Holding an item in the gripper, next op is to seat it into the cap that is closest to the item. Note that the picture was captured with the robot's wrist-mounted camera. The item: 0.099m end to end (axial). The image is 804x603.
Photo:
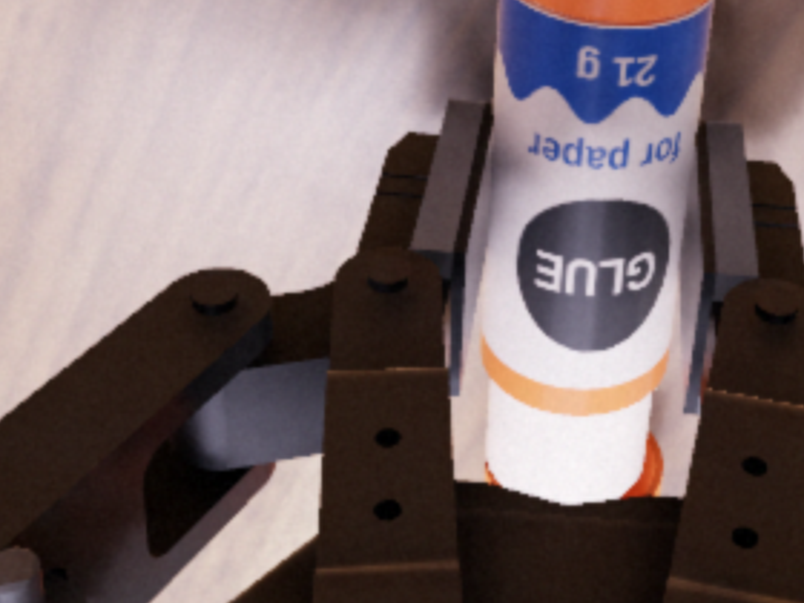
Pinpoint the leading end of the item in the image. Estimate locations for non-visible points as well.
[565, 451]
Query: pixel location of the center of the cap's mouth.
[574, 458]
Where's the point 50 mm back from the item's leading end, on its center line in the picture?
[589, 186]
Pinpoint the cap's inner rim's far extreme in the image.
[578, 403]
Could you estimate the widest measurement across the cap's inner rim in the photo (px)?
160 px
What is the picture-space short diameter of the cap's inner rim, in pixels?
113 px
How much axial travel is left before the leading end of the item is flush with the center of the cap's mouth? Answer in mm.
1.6 mm
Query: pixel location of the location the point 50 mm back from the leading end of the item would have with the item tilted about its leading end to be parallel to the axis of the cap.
[585, 182]
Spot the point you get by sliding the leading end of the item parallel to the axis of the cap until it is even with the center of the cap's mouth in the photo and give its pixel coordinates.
[564, 458]
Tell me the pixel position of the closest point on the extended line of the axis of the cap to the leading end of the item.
[575, 451]
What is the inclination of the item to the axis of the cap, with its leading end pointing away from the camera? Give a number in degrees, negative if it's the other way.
1
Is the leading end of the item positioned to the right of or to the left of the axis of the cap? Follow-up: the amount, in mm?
left, 1.6 mm
